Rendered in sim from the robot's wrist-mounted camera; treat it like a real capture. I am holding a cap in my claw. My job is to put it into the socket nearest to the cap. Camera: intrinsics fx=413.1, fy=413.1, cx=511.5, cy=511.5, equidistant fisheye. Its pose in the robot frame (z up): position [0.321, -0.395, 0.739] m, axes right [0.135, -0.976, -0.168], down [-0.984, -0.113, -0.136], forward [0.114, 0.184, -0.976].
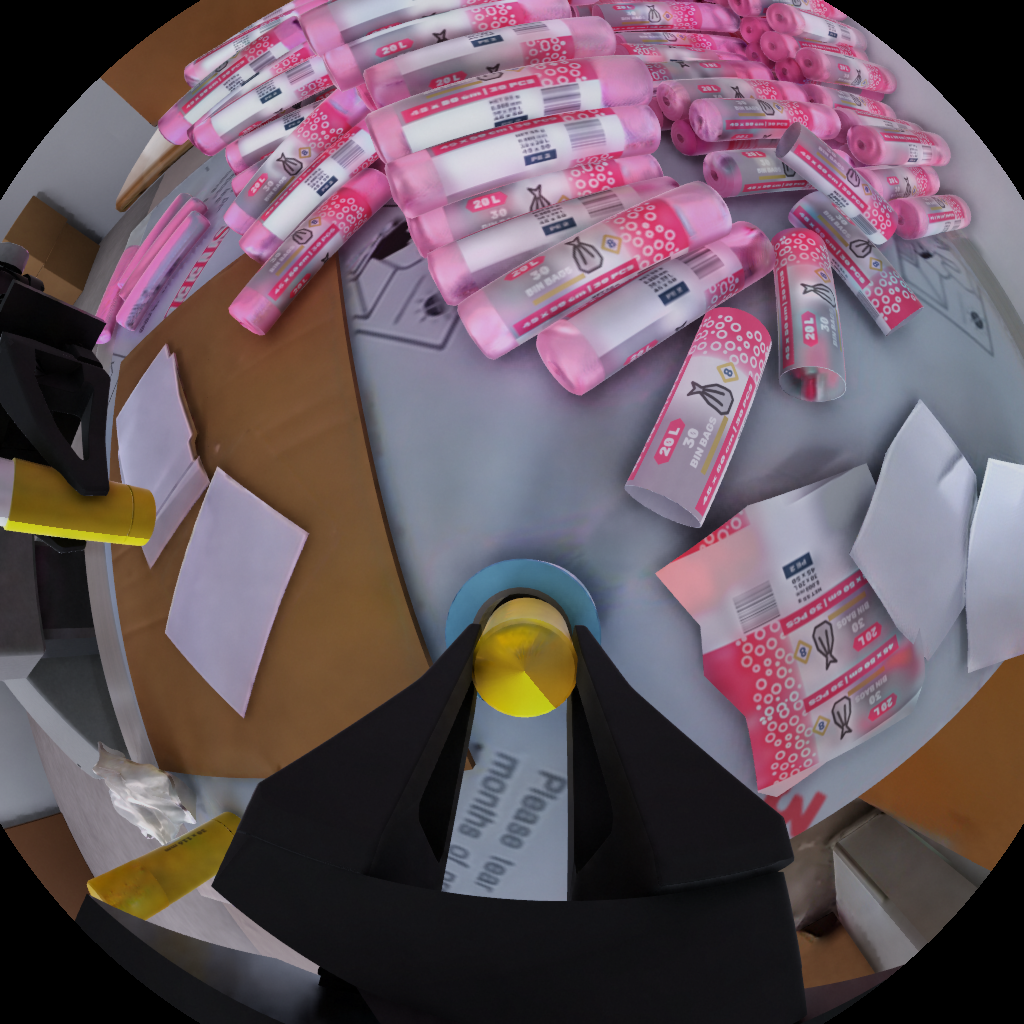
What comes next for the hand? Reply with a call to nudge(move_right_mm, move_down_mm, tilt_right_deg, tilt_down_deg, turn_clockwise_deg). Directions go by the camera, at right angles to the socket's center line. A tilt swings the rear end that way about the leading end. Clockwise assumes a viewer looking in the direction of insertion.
nudge(-2.0, 0.1, -7, -6, 0)
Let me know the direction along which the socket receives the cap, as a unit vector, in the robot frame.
[0.00, 0.00, -1.00]
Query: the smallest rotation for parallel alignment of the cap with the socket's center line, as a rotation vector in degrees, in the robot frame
[-8, 5, 0]
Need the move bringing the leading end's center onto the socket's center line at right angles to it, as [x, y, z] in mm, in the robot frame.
[-0.4, 2.0, 0.0]
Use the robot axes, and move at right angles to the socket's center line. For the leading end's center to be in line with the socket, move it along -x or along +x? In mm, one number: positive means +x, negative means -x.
0
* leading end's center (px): (526, 638)
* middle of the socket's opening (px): (520, 638)
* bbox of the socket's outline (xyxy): [477, 593, 565, 680]
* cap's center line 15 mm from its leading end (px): (525, 653)
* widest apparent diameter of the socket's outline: 89 px
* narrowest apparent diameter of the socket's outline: 86 px
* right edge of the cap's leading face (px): (568, 638)
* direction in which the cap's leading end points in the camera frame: [0.05, 0.04, 1.00]
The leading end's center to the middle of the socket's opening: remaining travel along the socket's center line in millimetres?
Unclear when looking along the axis: probably 0 to 8 mm. A side view would help.
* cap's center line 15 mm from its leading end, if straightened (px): (518, 648)
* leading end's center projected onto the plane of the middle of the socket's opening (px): (527, 637)
